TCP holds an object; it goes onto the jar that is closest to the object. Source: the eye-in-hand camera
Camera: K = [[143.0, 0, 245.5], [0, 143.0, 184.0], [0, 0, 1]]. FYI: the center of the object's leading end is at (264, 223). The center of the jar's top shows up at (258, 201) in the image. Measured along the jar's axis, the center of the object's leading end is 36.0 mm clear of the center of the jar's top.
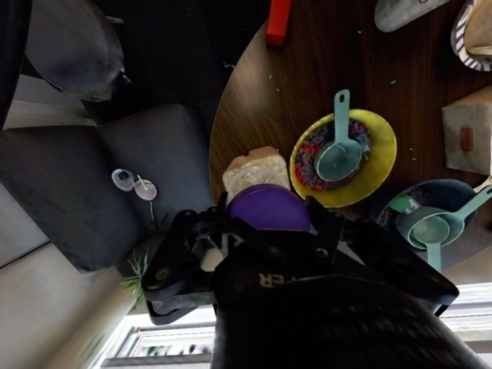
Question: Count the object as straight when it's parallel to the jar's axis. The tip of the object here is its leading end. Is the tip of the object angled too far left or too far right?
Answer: Too far left

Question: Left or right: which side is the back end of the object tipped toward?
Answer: Right

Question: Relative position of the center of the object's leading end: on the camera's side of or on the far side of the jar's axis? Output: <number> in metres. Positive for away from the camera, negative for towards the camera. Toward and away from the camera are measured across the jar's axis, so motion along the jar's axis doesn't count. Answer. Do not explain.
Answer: +0.0093

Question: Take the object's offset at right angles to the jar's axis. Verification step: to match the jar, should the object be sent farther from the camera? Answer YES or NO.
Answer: NO

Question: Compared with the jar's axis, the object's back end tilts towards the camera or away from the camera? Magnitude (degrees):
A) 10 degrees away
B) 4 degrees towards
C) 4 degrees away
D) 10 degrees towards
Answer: B

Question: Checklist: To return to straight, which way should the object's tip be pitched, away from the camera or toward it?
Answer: The tip should be pitched 4° toward the camera.
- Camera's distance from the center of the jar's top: 19.6 cm
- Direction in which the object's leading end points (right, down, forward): [-0.02, -0.28, 0.96]
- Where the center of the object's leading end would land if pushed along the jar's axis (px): (263, 207)
